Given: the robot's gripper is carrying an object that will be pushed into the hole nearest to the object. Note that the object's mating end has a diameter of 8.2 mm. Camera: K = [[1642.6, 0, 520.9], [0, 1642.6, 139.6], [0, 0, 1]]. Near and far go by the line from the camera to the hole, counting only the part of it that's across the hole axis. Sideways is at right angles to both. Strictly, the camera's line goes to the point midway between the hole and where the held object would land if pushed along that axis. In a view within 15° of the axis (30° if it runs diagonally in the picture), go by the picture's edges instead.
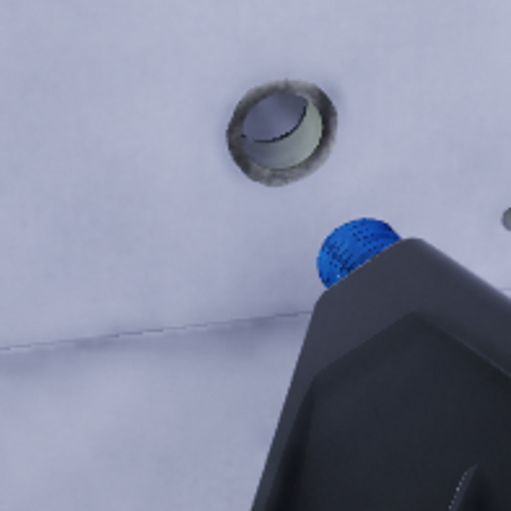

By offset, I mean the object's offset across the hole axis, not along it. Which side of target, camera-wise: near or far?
Near.

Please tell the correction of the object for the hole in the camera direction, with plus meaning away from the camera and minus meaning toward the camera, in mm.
+1.8 mm

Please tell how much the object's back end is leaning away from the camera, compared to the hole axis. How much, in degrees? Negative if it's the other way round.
-1

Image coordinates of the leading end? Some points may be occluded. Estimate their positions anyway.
(358, 256)

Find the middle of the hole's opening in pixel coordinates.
(282, 132)

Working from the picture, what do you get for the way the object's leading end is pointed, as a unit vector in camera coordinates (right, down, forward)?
[-0.40, -0.30, 0.87]

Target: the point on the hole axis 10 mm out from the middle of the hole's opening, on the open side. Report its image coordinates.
(301, 166)

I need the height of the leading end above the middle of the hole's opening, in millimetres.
36.5 mm

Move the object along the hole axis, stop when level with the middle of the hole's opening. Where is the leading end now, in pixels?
(278, 118)
